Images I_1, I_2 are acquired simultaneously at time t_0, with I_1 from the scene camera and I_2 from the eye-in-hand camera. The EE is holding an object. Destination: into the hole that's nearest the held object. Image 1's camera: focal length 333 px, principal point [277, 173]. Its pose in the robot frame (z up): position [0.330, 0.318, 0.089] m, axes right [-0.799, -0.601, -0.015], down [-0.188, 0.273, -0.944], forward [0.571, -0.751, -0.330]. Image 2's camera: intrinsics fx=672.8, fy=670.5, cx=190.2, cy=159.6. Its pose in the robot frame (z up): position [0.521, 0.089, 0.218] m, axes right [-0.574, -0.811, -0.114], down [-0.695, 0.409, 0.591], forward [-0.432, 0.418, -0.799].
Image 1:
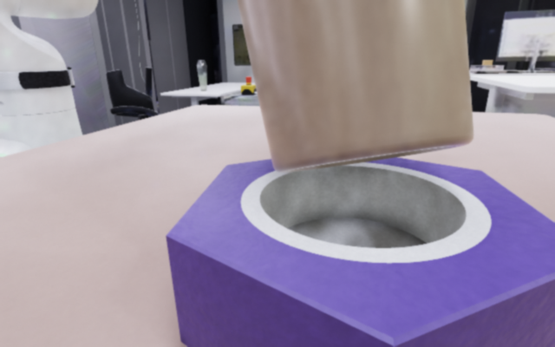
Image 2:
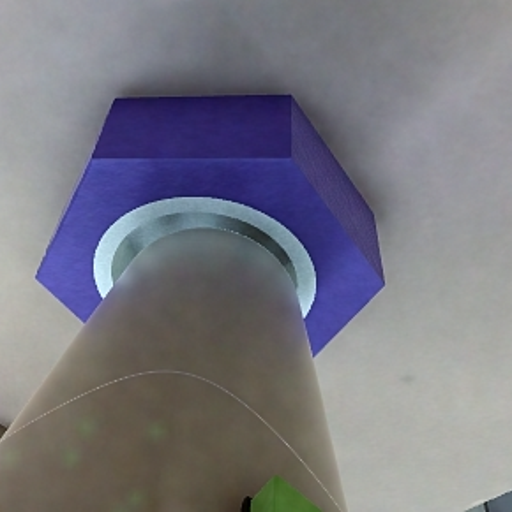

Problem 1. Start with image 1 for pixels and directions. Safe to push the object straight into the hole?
No. Swing the object's back end 12° to the right and 18° toward the viewer, pivoting on its leading end. Shift the object 2.8 mm to the left and 1.3 mm toward the viewer. Then guide it straight in.
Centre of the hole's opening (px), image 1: [356, 195]
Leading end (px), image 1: [367, 160]
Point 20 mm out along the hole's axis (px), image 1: [360, 142]
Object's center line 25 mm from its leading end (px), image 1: [356, 91]
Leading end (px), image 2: [207, 311]
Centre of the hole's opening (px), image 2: [203, 282]
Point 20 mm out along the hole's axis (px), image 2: [197, 323]
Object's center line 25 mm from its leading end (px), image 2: [200, 346]
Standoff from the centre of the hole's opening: 13.4 mm
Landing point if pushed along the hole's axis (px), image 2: [211, 284]
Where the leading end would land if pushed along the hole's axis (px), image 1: [364, 195]
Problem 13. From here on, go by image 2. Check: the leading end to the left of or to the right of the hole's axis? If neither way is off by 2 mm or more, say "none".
Right
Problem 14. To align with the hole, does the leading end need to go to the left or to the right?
Left
